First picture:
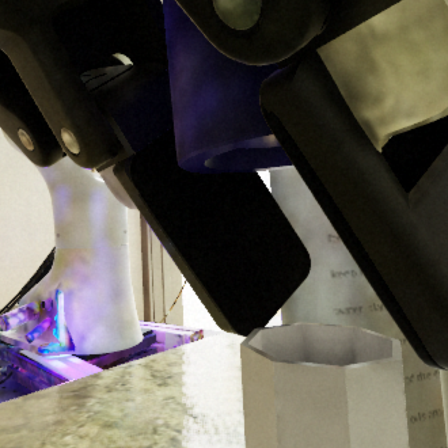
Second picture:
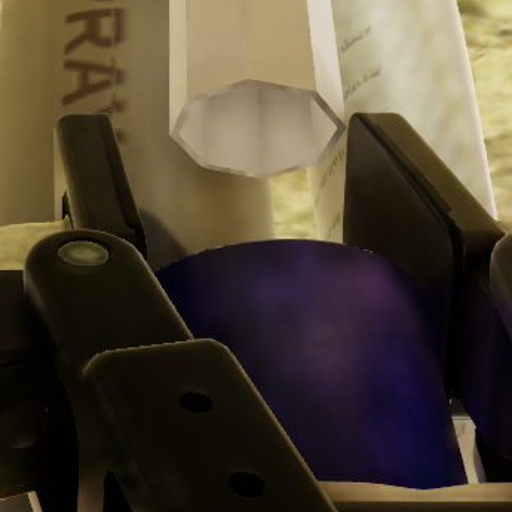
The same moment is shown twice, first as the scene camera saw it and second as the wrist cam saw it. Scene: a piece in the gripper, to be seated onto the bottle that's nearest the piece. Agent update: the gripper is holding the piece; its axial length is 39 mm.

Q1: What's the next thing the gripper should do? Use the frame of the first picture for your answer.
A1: Tilt the piece's back end 5 degrees right and 4 degrees to the near side, pivoting on its leading end. Move the piece 2 mm right and 3 mm to the far side. Then push it straight on.
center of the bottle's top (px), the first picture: [319, 342]
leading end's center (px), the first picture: [294, 153]
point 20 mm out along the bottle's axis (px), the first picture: [311, 209]
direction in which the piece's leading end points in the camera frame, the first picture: [0.10, 0.98, -0.16]
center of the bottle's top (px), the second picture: [256, 131]
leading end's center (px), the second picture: [265, 313]
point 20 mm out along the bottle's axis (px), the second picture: [264, 263]
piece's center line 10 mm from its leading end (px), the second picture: [280, 396]
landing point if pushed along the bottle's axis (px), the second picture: [253, 115]
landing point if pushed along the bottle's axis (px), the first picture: [306, 347]
